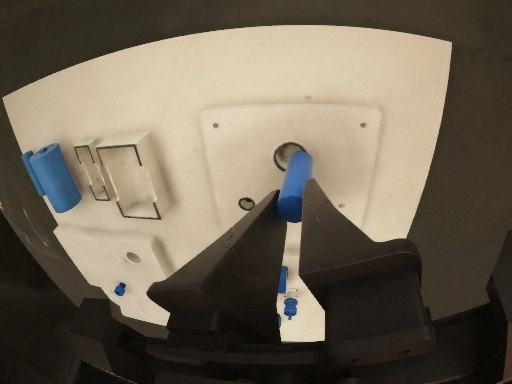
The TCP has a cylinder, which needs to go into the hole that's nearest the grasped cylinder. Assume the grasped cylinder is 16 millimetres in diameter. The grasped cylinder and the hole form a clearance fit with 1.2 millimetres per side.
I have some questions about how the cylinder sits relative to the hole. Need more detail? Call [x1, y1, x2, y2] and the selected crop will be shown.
[260, 120, 370, 230]
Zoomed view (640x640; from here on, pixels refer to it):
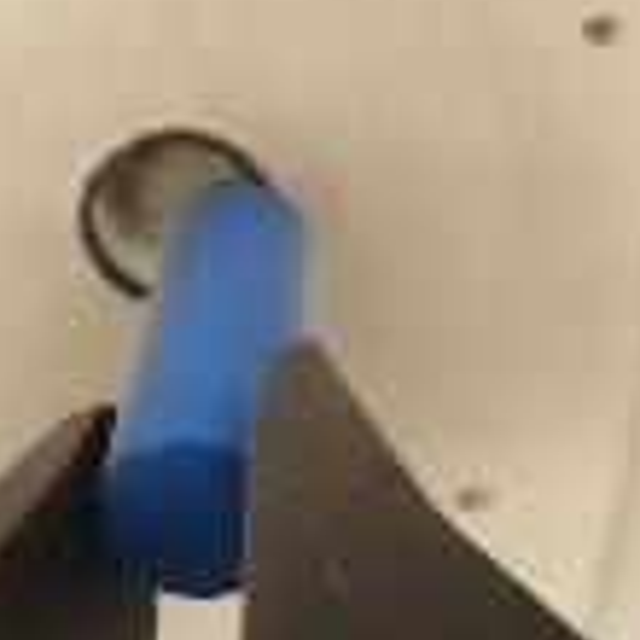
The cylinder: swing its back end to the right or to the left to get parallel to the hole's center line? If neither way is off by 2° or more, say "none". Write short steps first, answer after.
Leading end at (237, 247)
30 mm back along its center line: (215, 395)
If it were straight, that would be at (243, 408)
The difference has a component of 28.0 px to the left
At about 11.18 px/mm, that's 28.0 / 11.18 = 2.5 mm
Its back end leans asin(2.5 / 30) = 5° that way, so its leading end points to the right
So: right
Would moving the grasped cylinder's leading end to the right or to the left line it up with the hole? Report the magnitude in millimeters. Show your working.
Leading end at (237, 247), hole at (179, 219)
Gap along the axis ≈ 5.6 mm
Pushed straight in, it lands at (236, 222)
Its miss has a component of 57.8 px to the right
Scale that way ≈ 9.15 px/mm
Offset = 57.8 / 9.15 = 6.3 mm
So: left, 6.3 mm
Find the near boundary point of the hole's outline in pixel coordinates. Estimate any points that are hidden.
(177, 141)
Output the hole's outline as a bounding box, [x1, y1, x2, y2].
[94, 142, 262, 292]
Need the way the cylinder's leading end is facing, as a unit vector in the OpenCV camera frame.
[0.21, -0.53, 0.82]
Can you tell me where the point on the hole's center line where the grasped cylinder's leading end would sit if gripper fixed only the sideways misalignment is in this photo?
(178, 243)
